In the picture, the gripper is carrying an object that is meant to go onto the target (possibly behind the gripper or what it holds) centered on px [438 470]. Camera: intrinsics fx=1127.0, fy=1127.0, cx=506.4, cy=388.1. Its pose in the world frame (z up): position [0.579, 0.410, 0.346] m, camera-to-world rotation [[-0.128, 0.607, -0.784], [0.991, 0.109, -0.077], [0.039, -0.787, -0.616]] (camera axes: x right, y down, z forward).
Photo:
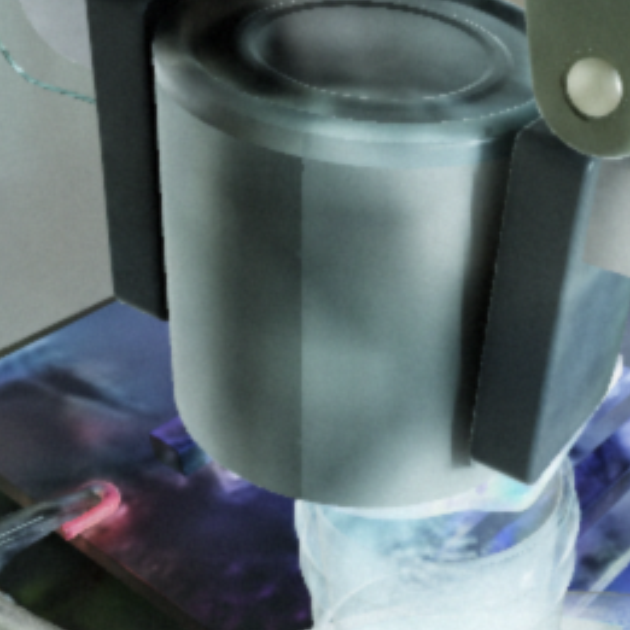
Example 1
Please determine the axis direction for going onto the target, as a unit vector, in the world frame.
[0.00, 0.00, -1.00]
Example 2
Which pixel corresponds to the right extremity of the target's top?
(575, 466)
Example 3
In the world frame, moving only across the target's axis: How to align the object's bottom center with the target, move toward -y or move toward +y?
+y
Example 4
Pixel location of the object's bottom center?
(363, 384)
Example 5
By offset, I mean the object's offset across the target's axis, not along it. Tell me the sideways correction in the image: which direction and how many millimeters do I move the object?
Right, 8.8 mm
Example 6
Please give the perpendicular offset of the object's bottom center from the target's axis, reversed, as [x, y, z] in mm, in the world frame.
[-2.0, 8.6, 0.0]
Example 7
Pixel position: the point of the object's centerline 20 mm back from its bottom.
(369, 237)
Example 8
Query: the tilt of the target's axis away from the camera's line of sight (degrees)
48
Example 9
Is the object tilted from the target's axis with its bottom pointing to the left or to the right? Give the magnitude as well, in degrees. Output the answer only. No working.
4 degrees left
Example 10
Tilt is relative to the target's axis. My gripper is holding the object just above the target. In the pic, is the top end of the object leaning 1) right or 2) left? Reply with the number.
1
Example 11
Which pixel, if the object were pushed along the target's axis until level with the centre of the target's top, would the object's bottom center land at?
(368, 472)
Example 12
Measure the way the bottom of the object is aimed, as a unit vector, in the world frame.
[0.00, -0.07, -1.00]
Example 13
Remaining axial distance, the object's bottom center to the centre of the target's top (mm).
14.1 mm
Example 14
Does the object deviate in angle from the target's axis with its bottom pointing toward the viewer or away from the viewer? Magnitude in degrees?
1 degree away
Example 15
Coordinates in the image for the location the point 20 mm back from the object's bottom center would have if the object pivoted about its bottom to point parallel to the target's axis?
(356, 236)
